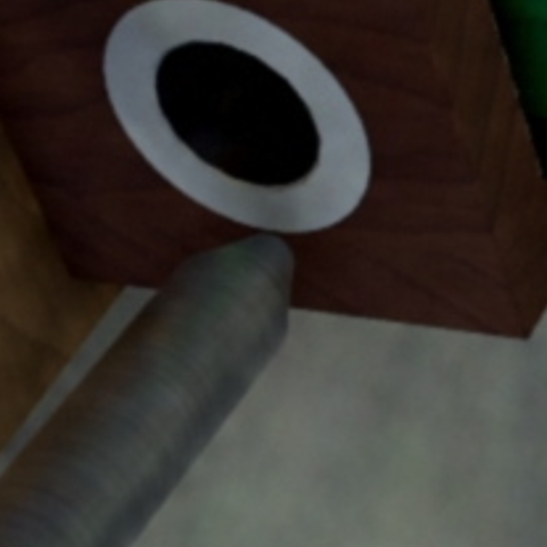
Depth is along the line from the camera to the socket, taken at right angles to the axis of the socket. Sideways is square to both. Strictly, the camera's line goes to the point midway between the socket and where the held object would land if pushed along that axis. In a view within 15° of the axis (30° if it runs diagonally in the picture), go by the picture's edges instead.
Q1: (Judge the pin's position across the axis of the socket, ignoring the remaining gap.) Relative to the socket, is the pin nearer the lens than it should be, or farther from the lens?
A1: Farther
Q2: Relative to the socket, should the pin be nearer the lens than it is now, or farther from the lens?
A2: Nearer
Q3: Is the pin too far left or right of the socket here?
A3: right
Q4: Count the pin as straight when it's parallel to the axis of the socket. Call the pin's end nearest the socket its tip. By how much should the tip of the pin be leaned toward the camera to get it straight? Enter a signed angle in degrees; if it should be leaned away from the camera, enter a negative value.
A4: 16°
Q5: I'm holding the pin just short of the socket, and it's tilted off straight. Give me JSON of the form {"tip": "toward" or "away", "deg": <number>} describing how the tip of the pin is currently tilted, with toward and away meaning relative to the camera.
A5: {"tip": "away", "deg": 16}
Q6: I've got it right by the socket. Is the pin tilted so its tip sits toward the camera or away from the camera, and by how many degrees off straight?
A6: Tip away from the camera, 16°
